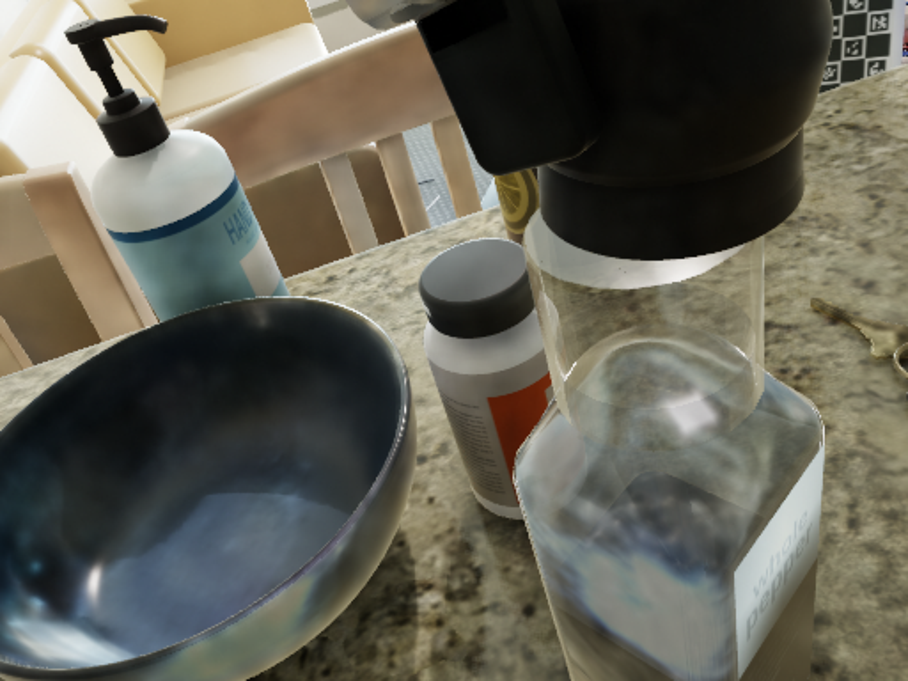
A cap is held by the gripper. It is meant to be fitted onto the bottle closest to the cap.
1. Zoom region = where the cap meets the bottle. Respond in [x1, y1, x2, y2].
[418, 0, 908, 490]
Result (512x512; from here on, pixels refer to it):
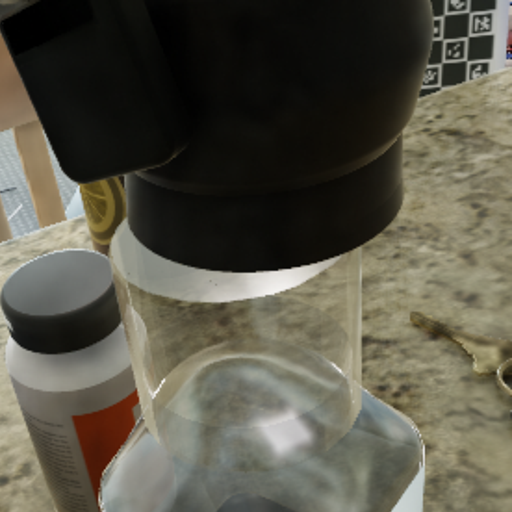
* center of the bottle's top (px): (229, 229)
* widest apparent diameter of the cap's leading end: 277 px
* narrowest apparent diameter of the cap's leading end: 134 px
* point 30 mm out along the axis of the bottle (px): (210, 66)
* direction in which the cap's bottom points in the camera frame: [0.20, 0.77, 0.61]
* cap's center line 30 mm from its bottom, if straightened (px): (245, 32)
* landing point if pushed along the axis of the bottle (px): (260, 209)
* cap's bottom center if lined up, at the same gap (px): (227, 218)

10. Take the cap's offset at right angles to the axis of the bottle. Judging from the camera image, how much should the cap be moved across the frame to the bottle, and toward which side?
5.7 mm toward the left

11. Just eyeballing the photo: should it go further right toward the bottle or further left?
It should go further left.

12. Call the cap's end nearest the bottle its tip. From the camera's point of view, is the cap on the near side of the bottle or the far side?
The far side.

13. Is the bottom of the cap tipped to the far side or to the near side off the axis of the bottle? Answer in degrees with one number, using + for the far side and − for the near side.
-1

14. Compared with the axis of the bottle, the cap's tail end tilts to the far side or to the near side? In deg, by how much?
far side, 1 degree

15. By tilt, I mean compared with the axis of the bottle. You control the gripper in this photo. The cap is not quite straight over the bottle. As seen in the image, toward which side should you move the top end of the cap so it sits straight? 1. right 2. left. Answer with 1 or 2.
2

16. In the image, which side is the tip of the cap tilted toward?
Left
